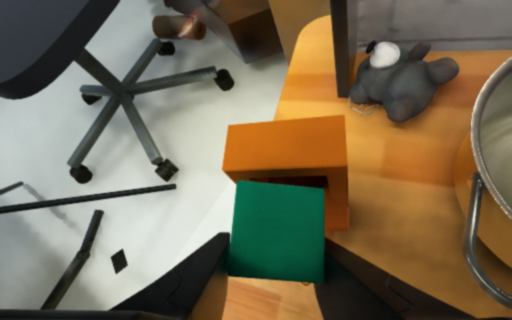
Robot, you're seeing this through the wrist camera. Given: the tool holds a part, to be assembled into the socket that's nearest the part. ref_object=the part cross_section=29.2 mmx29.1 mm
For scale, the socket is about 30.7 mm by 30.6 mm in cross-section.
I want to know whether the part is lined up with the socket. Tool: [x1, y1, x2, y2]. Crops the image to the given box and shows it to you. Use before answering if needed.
[160, 80, 370, 290]
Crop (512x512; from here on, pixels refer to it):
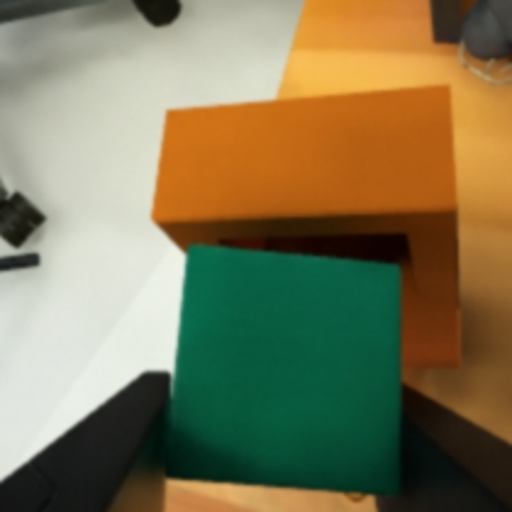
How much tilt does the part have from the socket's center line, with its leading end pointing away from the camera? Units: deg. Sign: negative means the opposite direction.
-5
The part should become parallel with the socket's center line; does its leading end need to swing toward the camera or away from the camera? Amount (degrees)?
Away, 5 degrees
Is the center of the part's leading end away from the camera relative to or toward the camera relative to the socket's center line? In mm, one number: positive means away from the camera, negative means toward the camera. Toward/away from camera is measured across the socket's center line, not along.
-15.9
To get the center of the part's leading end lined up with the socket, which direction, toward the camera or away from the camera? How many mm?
Away, 15.9 mm
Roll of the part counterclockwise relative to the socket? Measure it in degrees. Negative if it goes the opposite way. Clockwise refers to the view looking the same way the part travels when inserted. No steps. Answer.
-22
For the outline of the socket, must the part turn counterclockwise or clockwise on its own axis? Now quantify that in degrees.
Counterclockwise, 22 degrees
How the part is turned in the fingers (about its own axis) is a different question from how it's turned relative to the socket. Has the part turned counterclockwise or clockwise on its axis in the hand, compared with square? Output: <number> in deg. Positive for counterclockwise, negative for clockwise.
-2
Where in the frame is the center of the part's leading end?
(279, 276)
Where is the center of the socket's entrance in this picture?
(324, 268)
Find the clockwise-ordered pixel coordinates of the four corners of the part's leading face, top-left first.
(187, 242), (402, 263), (349, 302), (182, 286)
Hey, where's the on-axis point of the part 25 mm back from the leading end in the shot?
(270, 448)
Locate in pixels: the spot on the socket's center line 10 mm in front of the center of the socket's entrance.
(322, 323)
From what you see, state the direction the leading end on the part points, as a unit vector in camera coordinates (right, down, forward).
[0.08, -0.94, 0.33]
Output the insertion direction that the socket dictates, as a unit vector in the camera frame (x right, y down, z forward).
[0.08, -0.90, 0.42]
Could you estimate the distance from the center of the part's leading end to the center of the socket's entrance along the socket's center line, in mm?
7.3 mm
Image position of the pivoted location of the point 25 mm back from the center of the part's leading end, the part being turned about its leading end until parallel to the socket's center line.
(270, 448)
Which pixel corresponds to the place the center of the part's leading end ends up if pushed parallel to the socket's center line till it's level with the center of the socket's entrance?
(282, 232)
